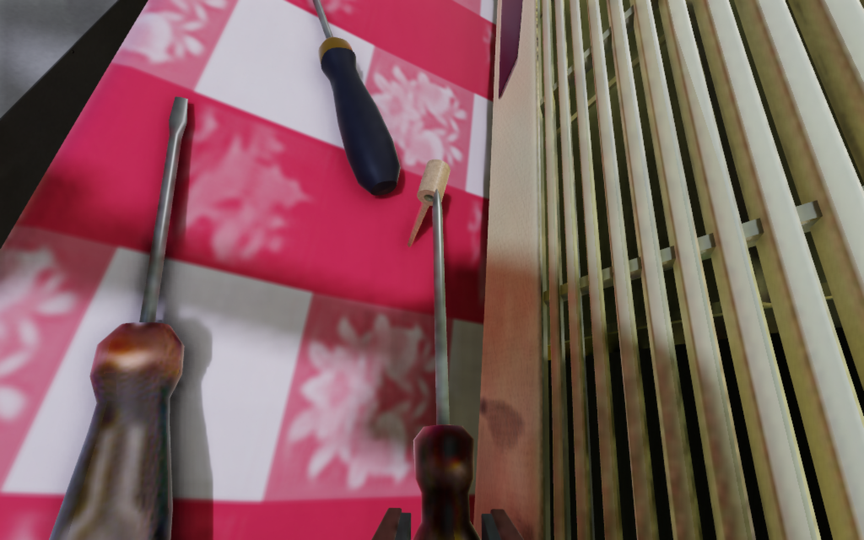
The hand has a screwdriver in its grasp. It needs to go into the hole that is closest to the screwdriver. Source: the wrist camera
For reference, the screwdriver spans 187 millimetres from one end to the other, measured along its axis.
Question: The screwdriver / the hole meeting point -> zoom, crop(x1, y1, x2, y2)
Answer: crop(370, 150, 470, 250)
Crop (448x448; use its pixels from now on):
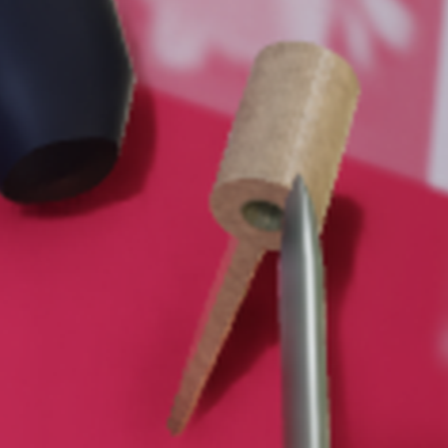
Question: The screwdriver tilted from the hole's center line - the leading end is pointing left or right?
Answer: Left
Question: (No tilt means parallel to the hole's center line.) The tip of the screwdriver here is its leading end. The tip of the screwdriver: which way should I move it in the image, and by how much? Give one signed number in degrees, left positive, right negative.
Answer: -14°
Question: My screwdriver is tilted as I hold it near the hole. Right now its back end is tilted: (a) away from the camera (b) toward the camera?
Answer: b
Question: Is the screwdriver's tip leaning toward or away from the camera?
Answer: It's leaning away from the camera.
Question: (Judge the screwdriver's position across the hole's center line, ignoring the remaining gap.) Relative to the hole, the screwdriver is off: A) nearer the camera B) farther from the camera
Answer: A
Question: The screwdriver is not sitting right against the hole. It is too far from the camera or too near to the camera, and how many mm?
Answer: Too near to the camera, by 9.0 mm.
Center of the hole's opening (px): (264, 215)
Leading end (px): (298, 175)
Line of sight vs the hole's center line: 55°
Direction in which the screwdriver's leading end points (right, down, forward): [-0.02, -0.90, 0.43]
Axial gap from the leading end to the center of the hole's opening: 0.2 mm
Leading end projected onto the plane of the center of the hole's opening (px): (298, 173)
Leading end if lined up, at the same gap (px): (264, 217)
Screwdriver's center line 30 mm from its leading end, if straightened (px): (228, 415)
